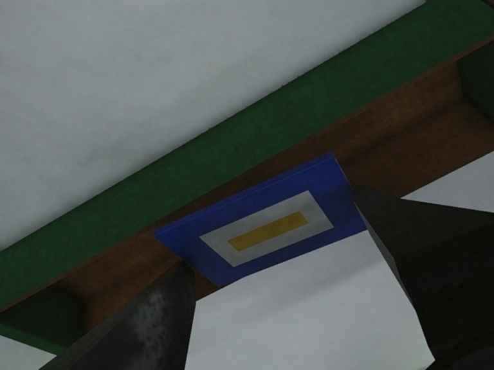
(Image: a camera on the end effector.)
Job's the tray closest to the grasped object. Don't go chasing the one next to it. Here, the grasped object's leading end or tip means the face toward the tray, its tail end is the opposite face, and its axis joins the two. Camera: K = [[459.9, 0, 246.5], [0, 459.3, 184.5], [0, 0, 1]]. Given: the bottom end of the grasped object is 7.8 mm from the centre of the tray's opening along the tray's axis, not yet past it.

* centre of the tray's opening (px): (248, 229)
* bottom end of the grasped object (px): (266, 225)
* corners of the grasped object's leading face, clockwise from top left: (153, 230), (331, 150), (372, 221), (218, 281)
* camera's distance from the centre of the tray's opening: 18.6 cm
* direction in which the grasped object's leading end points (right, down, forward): [-0.11, -0.74, 0.67]
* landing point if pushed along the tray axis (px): (260, 210)
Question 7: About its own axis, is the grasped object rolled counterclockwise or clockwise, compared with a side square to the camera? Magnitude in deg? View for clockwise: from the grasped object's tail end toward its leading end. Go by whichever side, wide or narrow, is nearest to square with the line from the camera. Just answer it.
counterclockwise, 20°
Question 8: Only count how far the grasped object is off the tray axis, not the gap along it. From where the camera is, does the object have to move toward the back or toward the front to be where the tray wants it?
back
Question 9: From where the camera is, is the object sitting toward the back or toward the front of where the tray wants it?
front
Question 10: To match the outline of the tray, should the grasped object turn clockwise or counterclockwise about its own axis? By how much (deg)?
clockwise, 1°
